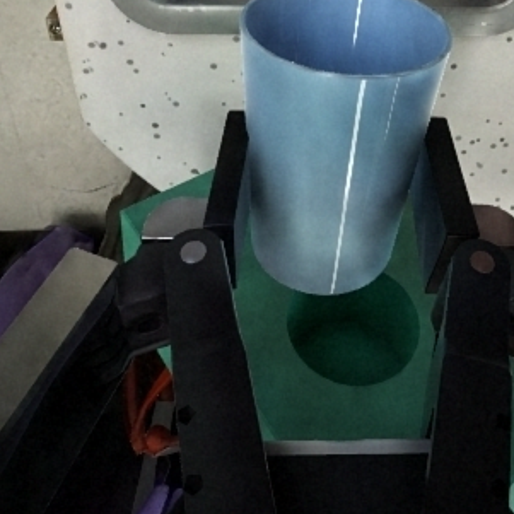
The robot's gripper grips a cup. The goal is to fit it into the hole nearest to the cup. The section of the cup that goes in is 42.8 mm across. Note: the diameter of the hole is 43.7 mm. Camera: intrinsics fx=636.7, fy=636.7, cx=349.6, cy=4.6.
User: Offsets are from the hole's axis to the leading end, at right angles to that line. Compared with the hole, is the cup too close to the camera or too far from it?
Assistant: Too close

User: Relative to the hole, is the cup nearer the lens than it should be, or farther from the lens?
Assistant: Nearer

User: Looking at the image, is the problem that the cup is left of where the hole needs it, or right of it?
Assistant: It's left of it.

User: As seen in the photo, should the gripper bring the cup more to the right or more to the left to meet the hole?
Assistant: It should bring it more to the right.

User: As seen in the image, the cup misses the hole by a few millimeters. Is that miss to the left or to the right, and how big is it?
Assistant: To the left, 12.8 mm

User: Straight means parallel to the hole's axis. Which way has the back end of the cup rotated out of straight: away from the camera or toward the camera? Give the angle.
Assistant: Away from the camera, 4°
